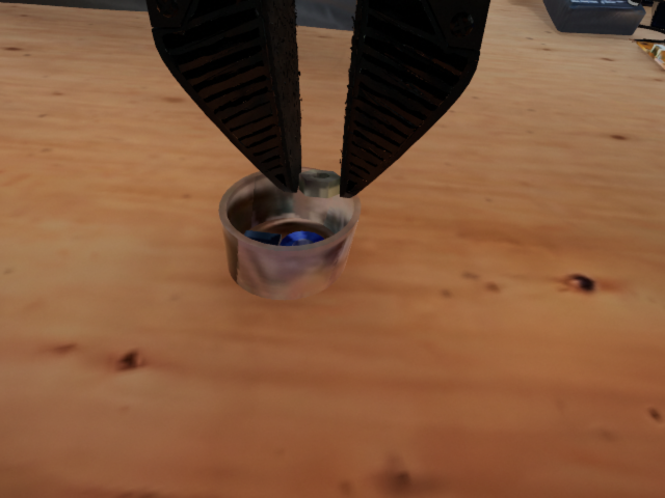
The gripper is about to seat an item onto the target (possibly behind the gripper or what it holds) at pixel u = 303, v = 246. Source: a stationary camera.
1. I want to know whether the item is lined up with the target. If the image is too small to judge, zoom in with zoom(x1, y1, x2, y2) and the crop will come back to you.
zoom(240, 140, 390, 290)
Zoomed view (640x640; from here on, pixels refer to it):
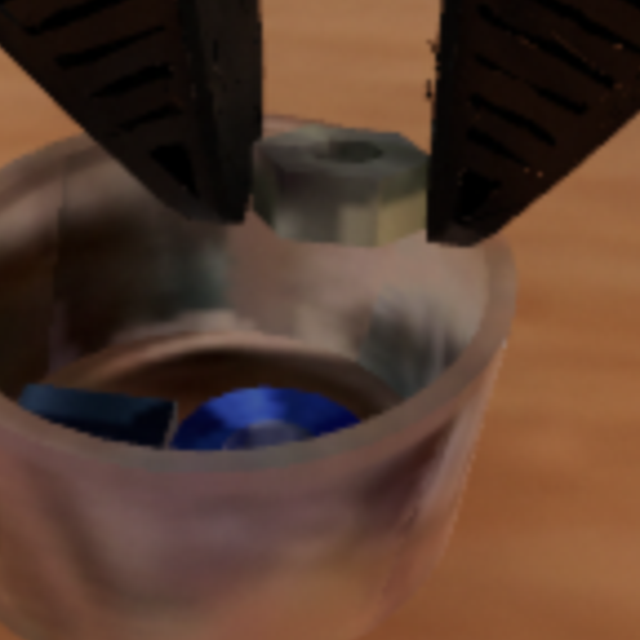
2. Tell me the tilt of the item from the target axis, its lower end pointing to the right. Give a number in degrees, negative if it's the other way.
0
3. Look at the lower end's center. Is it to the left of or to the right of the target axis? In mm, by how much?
4.3 mm right
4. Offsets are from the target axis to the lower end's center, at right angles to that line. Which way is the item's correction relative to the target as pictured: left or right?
Left
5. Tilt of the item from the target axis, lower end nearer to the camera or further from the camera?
nearer
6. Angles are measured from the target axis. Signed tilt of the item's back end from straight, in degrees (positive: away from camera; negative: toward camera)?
+16°
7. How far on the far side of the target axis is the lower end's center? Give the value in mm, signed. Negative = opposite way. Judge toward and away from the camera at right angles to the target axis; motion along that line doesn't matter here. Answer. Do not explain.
4.7
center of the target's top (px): (273, 454)
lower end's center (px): (340, 218)
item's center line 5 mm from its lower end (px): (344, 150)
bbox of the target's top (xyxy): [168, 387, 378, 526]
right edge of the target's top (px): (378, 457)
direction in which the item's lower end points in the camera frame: [-0.06, 0.89, 0.44]
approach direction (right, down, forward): [-0.06, 0.74, 0.68]
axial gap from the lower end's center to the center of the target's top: 18.9 mm
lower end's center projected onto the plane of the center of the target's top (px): (331, 415)
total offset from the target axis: 6.4 mm
